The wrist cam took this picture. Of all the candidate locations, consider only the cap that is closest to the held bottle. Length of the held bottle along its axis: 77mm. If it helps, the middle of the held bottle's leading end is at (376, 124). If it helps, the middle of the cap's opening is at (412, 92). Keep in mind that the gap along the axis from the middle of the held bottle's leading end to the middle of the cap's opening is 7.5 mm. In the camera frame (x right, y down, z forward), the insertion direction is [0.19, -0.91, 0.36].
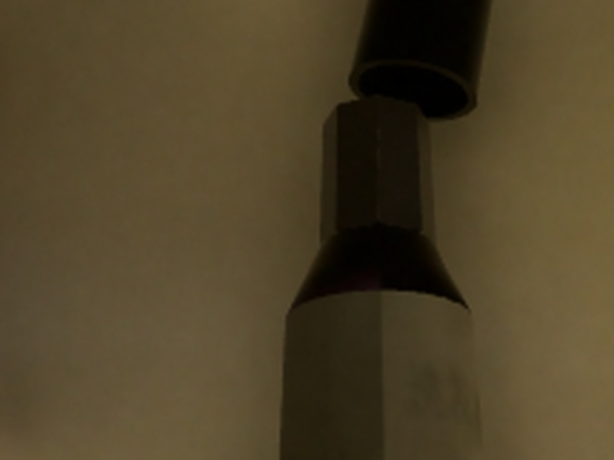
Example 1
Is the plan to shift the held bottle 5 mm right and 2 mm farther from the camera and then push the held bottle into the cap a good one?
No. Swing the held bottle's rear end 11 deg left and 9 deg farther from the camera, pivoting on its leading end. Then make that move, and guide it straight in.

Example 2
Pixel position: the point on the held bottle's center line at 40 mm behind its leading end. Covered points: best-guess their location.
(379, 384)

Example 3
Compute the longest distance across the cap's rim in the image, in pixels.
112 px

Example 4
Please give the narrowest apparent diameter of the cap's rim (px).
50 px

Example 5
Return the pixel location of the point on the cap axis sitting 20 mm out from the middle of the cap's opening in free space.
(389, 209)

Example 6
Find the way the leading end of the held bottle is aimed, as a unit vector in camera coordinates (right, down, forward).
[0.00, -0.86, 0.51]

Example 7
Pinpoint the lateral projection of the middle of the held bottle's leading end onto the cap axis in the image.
(404, 134)

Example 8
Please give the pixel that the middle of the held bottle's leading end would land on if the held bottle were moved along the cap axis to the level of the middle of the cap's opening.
(384, 82)
